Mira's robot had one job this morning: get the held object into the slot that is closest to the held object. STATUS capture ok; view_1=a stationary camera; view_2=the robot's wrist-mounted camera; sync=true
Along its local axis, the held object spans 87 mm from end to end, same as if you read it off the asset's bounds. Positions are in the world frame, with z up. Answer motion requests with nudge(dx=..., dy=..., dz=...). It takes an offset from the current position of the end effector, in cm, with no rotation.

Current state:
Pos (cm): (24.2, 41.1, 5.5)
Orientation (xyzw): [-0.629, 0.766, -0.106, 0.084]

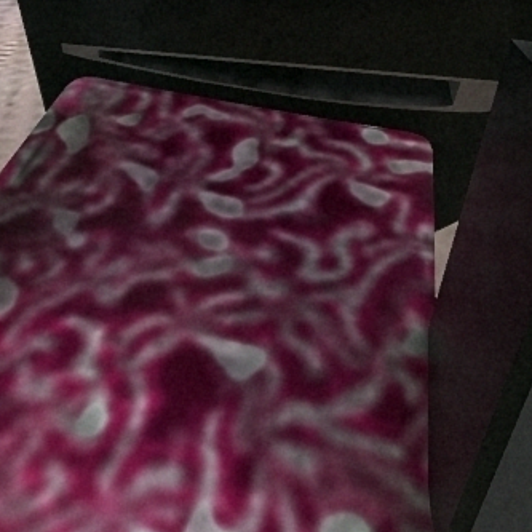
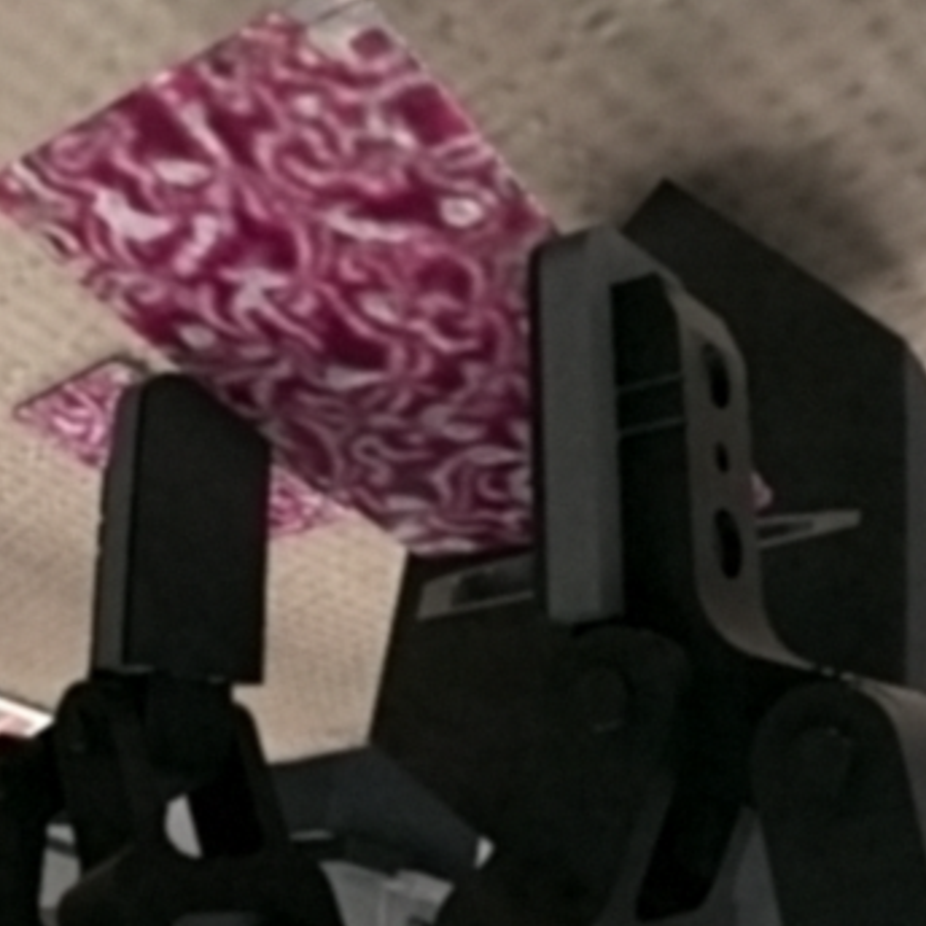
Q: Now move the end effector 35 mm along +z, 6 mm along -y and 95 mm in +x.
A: nudge(dx=9.5, dy=-0.6, dz=3.5)
